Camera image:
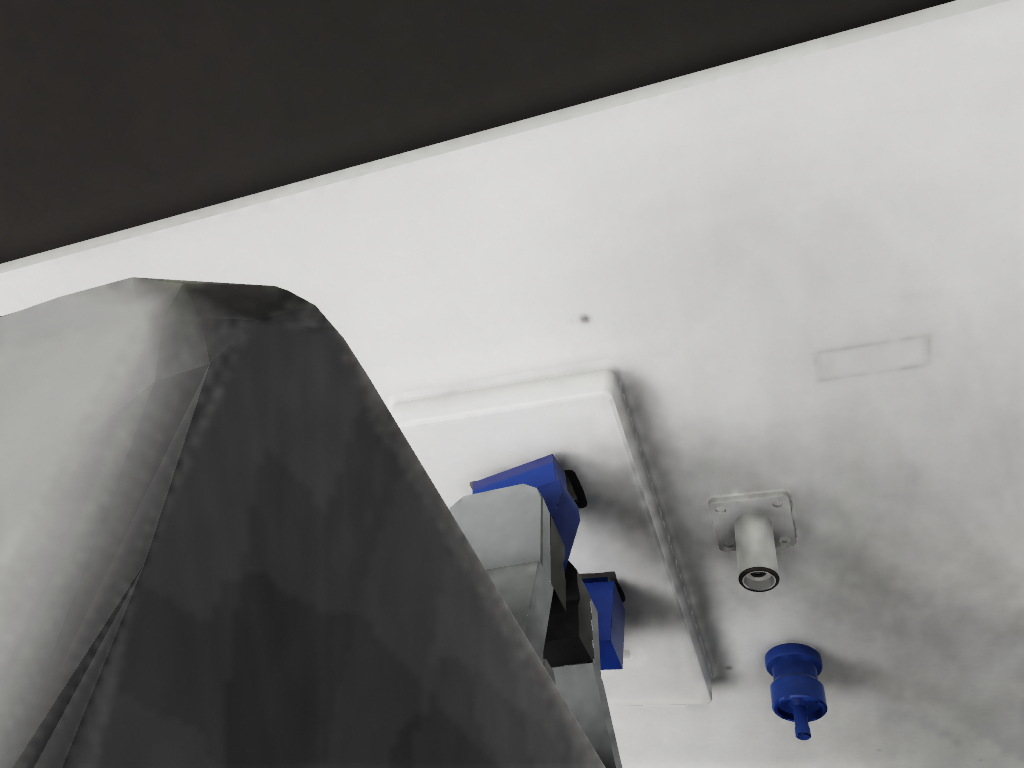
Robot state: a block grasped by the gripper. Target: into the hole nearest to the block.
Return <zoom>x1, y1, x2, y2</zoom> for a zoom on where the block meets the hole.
<zoom>420, 330, 620, 530</zoom>
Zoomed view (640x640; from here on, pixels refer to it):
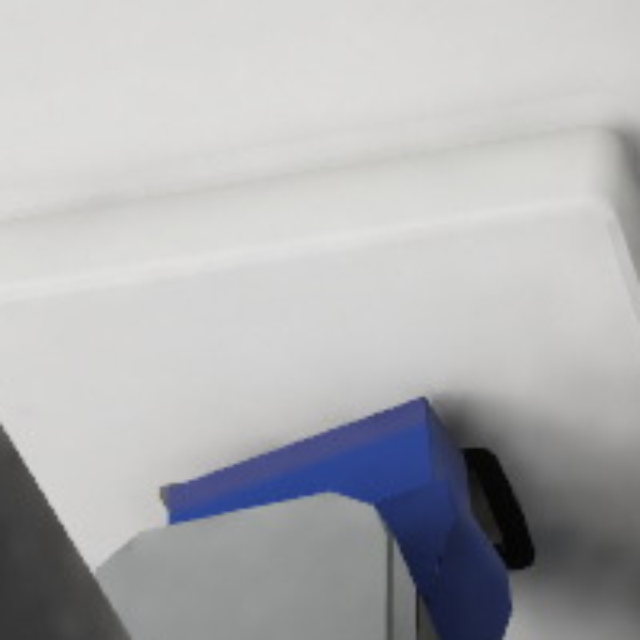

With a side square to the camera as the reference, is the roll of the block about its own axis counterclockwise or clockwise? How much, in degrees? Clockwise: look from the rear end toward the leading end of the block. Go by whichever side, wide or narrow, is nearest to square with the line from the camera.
Counterclockwise, 23°

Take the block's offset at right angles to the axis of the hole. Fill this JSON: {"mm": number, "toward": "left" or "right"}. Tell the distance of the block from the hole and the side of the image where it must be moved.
{"mm": 3, "toward": "right"}

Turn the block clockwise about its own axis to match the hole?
Yes

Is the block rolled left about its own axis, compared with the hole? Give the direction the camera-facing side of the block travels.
Yes

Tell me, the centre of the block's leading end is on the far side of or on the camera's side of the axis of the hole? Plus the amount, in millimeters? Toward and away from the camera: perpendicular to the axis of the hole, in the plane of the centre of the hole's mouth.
Camera's side, 8 mm

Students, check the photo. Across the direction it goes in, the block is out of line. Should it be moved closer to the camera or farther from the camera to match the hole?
Farther

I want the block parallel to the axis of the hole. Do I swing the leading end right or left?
Right

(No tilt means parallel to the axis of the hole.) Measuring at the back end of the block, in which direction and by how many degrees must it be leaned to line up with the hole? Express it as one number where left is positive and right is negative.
+11°
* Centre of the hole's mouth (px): [349, 526]
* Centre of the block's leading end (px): [315, 473]
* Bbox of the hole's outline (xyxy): [191, 466, 509, 582]
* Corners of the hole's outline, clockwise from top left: [191, 501], [474, 466], [509, 552], [232, 582]
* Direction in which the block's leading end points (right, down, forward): [-0.04, -0.65, 0.76]
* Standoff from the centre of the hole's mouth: 3 mm
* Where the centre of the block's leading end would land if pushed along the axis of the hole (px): [322, 439]
